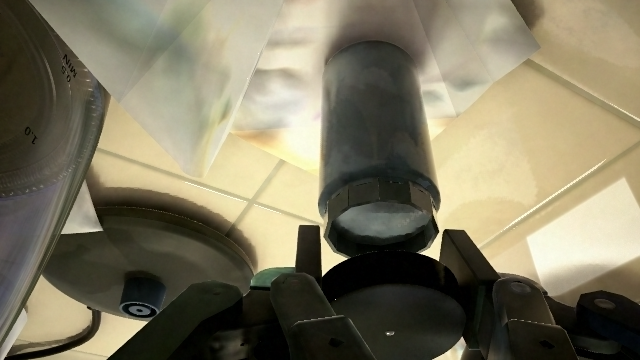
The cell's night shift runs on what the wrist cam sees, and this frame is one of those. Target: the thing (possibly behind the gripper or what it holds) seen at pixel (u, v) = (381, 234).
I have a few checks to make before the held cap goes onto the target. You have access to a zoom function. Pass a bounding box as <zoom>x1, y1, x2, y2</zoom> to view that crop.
<zoom>270, 120, 510, 360</zoom>
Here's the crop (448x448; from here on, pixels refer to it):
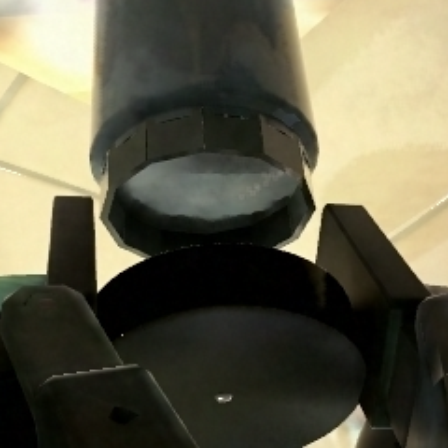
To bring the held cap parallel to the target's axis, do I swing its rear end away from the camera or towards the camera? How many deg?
8 degrees away
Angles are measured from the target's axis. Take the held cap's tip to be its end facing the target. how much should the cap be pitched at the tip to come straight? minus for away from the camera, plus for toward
+8°
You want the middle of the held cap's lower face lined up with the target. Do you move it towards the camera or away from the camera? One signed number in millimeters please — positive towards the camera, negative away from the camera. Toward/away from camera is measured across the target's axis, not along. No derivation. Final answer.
1.9
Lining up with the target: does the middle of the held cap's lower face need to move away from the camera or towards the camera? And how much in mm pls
1.9 mm towards
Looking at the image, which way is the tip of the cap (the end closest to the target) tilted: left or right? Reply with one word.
left
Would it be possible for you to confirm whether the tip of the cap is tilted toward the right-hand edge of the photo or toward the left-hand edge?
It is tilted toward the left-hand edge.
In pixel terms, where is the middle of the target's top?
(207, 213)
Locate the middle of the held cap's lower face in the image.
(216, 329)
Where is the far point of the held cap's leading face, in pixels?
(221, 402)
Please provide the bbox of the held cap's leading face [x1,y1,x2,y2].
[82, 241, 351, 402]
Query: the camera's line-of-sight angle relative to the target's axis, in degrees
56
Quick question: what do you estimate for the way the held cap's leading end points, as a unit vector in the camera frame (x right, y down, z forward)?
[0.00, -0.66, 0.75]
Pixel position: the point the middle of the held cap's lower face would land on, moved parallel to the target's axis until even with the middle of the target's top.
(207, 219)
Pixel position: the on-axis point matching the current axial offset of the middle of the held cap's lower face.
(215, 324)
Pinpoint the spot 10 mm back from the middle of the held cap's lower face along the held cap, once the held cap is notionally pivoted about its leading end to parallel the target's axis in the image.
(220, 387)
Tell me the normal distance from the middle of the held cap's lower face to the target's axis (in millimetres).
1.9
